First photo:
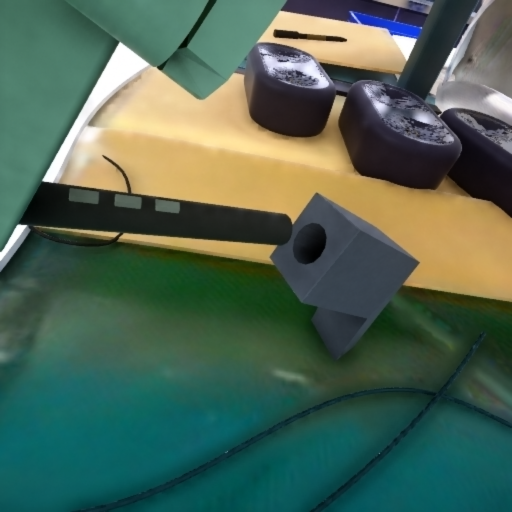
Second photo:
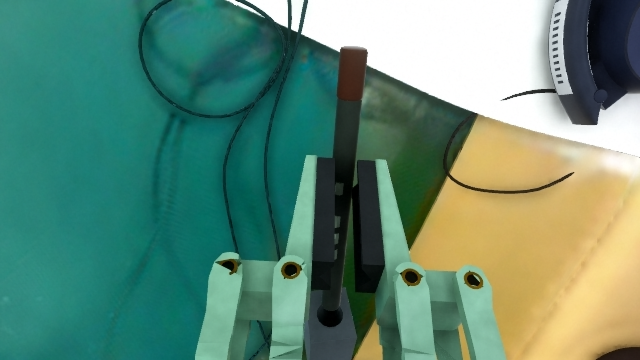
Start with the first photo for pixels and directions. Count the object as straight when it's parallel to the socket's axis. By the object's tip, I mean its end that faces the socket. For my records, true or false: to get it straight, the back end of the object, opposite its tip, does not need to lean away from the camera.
True

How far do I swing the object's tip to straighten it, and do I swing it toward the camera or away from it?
8°, away from the camera

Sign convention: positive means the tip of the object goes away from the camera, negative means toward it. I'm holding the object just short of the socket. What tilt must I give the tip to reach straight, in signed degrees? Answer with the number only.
8

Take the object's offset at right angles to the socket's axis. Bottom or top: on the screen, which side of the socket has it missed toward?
top

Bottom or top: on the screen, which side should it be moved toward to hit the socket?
bottom

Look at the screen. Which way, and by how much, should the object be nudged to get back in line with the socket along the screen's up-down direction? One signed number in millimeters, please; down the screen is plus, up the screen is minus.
+1.1 mm

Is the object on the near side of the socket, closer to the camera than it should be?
Yes

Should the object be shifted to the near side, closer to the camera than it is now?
No

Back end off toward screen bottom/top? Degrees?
Toward screen bottom, 14°

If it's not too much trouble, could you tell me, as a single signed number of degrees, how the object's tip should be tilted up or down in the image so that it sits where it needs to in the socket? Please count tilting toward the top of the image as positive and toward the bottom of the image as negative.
-14°
